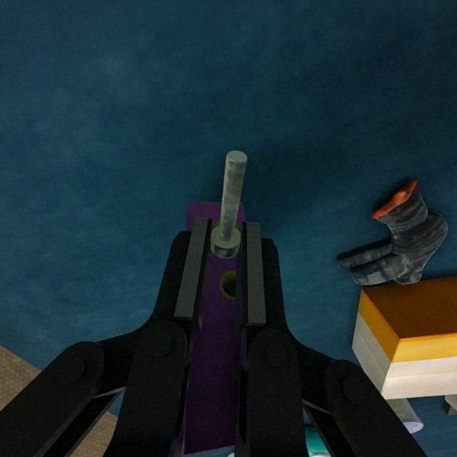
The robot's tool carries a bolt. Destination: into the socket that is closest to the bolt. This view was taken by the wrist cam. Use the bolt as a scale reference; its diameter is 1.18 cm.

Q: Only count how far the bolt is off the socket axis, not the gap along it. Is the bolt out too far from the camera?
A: No

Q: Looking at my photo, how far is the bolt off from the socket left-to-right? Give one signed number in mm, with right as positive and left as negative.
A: -9 mm

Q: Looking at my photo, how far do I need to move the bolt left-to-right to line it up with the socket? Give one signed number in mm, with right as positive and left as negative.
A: +9 mm

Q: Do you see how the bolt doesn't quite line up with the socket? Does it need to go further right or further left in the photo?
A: It needs to go further right.
